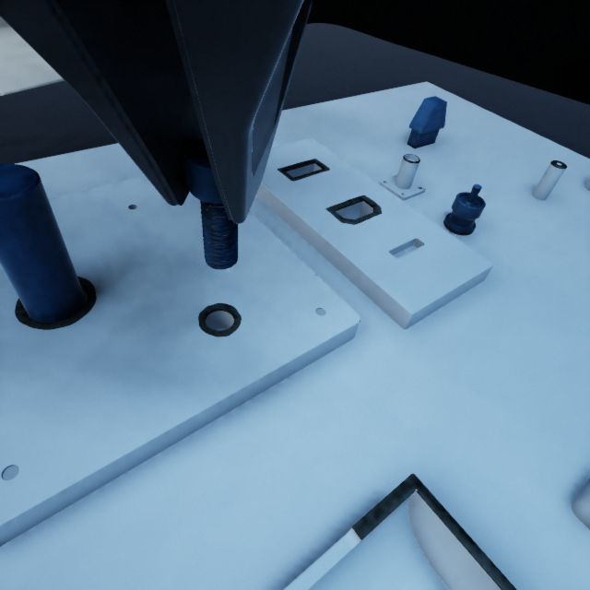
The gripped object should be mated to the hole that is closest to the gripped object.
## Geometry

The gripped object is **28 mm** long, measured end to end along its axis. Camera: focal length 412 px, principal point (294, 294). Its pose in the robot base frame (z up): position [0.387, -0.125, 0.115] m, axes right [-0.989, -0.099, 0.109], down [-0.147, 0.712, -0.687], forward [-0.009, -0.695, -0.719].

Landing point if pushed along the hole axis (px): (223, 335)
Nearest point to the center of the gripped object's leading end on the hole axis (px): (217, 241)

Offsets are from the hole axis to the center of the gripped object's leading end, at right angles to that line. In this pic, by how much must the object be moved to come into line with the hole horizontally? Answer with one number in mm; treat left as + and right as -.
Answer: +0.9 mm

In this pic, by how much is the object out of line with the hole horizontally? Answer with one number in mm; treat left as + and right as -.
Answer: -0.9 mm
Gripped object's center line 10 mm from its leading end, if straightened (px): (220, 225)
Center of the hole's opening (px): (219, 319)

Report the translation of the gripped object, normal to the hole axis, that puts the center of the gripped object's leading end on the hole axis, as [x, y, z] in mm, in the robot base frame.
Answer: [2.5, -6.1, 0.0]

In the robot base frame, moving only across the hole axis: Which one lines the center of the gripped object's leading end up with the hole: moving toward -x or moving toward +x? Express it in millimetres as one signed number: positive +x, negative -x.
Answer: +2.5

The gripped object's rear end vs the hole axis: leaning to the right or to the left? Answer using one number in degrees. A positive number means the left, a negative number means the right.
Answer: +0.5

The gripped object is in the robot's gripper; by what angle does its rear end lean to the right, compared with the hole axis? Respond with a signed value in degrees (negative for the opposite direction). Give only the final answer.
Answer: -0.5

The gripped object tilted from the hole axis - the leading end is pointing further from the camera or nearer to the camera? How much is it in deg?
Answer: Further, 0.6°
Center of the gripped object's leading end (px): (221, 258)

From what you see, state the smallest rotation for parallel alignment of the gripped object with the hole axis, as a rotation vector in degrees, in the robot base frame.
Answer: [1, 0, 0]
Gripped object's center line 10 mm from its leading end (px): (220, 225)
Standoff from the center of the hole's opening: 30.9 mm
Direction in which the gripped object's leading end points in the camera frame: [-0.10, 0.68, 0.73]

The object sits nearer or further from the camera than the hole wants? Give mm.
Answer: Nearer, 6.5 mm.

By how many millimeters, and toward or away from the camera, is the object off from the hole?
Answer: 6.5 mm toward the camera.
